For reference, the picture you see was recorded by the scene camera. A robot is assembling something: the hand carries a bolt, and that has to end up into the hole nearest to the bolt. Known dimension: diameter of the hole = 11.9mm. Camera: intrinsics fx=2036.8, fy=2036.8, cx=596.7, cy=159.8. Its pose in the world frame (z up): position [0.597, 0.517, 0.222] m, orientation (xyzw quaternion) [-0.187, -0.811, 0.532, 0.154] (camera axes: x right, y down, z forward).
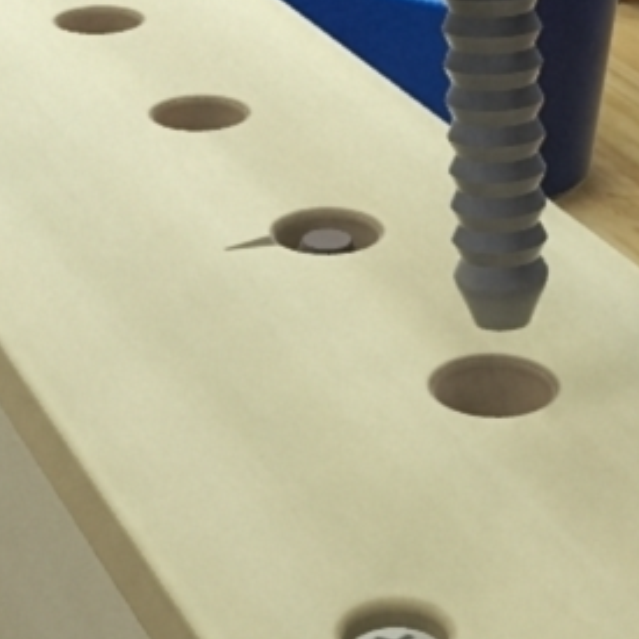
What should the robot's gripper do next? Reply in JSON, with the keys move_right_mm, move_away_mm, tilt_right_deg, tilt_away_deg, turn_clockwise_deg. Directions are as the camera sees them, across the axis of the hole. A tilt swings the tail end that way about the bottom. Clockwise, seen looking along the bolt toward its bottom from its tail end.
{"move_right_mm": -0.7, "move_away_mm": 5.2, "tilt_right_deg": 4, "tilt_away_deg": -6, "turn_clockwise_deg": 0}

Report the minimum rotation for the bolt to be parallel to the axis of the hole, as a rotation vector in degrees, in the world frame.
[-7, -1, 0]

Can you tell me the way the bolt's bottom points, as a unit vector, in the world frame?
[-0.02, 0.13, -0.99]

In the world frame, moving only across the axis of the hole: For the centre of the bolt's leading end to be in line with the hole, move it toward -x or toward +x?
-x

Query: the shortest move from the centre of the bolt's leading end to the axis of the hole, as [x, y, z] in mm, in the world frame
[-1.7, -4.9, 0.0]
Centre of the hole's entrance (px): (493, 384)
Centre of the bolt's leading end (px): (502, 320)
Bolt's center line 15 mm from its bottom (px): (497, 170)
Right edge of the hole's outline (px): (555, 386)
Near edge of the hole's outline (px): (492, 415)
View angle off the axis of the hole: 61°
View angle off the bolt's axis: 69°
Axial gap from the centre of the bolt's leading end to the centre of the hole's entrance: 9.8 mm
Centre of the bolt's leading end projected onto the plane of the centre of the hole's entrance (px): (499, 410)
